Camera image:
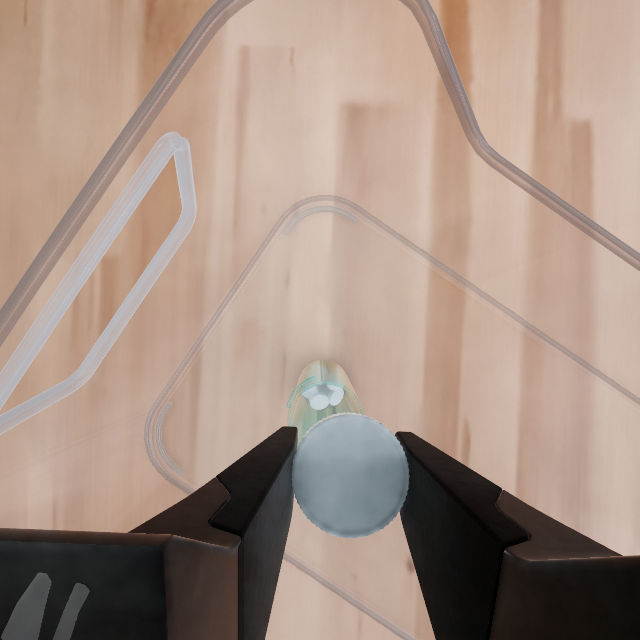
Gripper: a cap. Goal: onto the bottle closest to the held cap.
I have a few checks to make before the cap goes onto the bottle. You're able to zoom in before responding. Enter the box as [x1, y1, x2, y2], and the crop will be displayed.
[210, 300, 460, 550]
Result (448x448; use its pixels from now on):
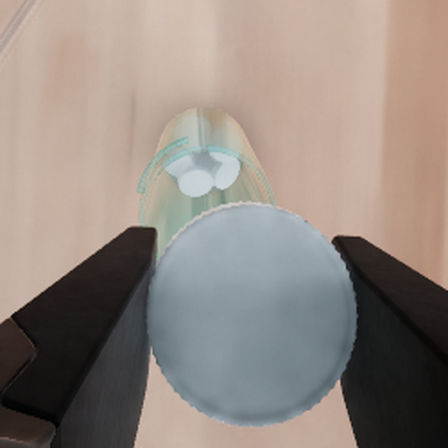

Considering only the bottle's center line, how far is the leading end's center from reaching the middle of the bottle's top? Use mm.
Unclear when looking along the axis: roughly 19 to 32 mm. A look from the side would help.

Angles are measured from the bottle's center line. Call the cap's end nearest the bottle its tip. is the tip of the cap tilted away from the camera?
yes

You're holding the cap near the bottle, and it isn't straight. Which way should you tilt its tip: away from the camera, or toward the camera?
toward
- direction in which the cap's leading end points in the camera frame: [-0.01, 0.18, 0.98]

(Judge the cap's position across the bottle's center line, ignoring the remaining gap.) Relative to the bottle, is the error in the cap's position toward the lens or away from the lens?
Away from the lens

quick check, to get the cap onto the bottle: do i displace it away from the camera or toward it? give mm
toward the camera, 6.1 mm
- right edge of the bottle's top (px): (277, 205)
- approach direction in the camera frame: [0.00, -0.01, 1.00]
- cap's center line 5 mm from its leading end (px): (251, 311)
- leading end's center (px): (247, 303)

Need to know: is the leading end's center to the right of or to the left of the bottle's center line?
right

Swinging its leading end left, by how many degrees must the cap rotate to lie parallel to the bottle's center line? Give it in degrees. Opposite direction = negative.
-2
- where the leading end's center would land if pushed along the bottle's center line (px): (237, 248)
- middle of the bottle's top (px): (208, 215)
